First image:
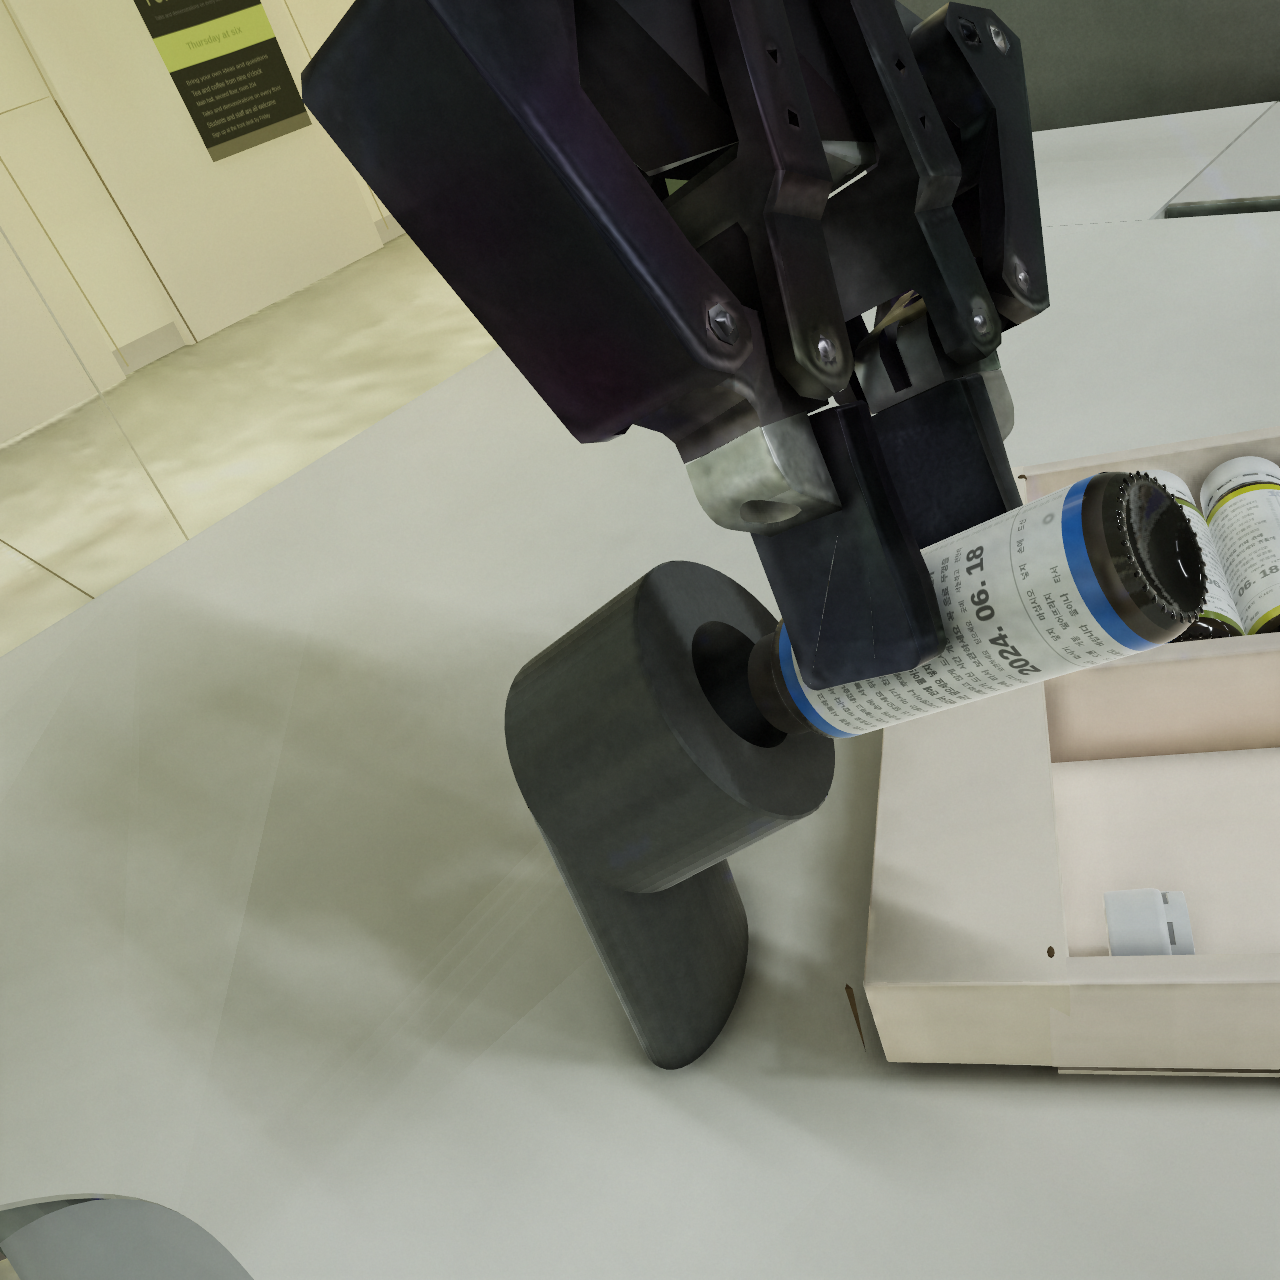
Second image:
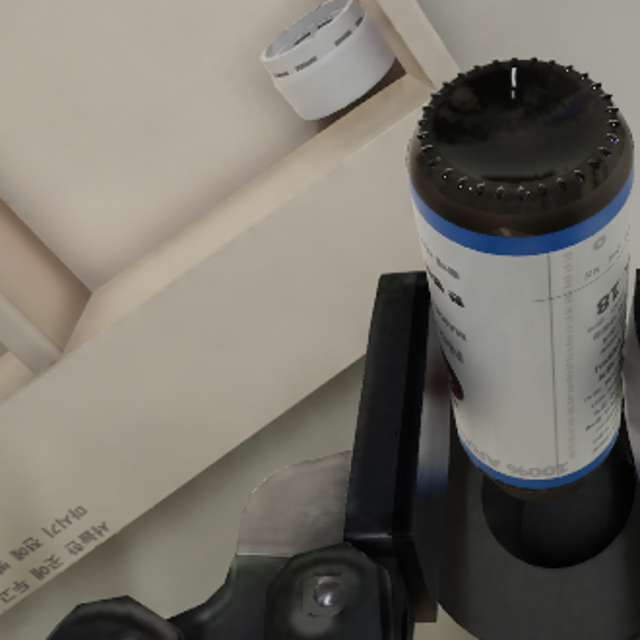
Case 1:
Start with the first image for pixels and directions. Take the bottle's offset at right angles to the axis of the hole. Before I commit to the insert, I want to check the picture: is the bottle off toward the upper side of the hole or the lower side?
It's off toward the lower side in the picture.

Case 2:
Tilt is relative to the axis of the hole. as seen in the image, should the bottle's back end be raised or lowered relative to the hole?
it should be raised.

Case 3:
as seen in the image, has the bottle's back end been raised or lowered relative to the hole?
it's been lowered.

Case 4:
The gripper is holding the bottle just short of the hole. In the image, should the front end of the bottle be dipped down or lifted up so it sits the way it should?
down

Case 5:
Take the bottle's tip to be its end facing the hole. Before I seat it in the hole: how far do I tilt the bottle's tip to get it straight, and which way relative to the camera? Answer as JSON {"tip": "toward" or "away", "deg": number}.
{"tip": "toward", "deg": 15}

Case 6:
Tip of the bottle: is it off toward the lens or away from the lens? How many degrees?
Away from the lens, 15°
